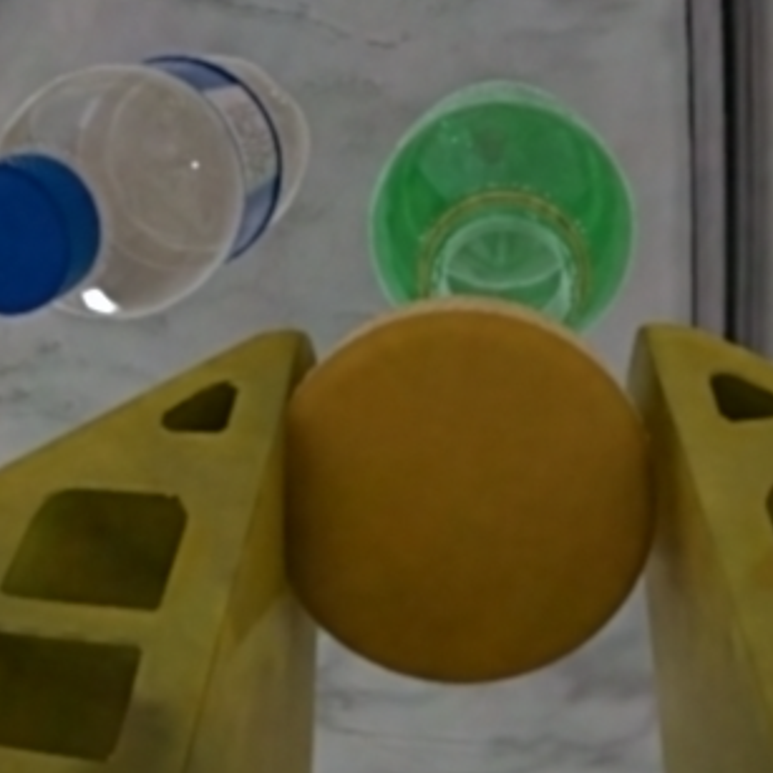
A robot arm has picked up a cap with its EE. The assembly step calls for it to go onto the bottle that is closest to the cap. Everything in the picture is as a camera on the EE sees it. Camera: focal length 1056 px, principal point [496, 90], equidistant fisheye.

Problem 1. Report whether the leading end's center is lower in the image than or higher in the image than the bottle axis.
higher

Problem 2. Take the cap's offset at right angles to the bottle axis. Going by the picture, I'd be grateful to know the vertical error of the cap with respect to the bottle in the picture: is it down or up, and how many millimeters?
Up, 7.0 mm

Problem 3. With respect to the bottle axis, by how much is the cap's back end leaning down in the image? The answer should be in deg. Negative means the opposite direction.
-11

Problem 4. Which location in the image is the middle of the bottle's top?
[504, 294]

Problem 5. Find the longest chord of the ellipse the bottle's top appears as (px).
150 px

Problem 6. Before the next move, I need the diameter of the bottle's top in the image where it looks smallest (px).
142 px

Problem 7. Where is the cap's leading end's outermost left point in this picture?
[285, 467]

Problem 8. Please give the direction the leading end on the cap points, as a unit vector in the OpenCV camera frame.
[-0.01, 0.14, 0.99]

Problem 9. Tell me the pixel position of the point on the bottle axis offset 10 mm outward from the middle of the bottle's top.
[505, 309]

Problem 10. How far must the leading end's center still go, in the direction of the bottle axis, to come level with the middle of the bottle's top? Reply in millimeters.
Unclear when looking along the axis: probably 84 to 103 mm. A side view would settle it.

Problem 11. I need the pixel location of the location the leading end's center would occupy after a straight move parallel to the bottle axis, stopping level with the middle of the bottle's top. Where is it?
[478, 253]
